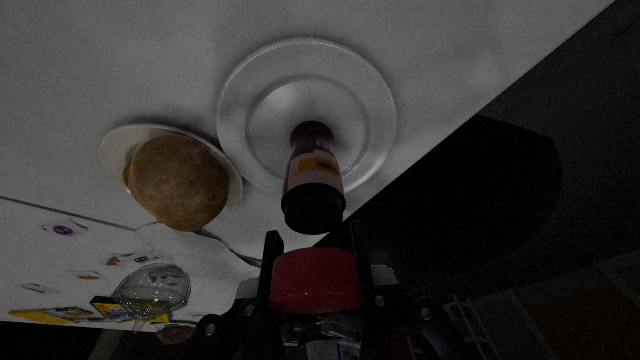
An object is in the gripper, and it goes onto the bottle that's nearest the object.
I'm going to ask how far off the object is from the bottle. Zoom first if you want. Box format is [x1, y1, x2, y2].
[230, 160, 410, 340]
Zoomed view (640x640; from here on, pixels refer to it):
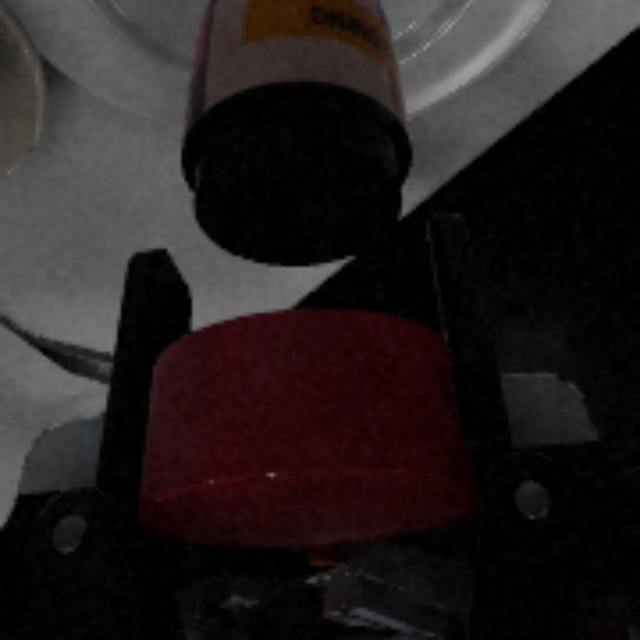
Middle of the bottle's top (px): (298, 209)
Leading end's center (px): (305, 370)
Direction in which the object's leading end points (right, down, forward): [-0.05, -0.74, 0.67]
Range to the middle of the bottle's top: 14.6 cm
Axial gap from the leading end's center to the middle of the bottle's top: 33.0 mm
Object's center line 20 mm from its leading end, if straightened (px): (308, 504)
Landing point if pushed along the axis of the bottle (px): (301, 208)
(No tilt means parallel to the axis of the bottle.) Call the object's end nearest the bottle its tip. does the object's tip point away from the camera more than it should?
no
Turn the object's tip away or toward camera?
away
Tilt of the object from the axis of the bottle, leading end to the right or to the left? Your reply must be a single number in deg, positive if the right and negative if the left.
0
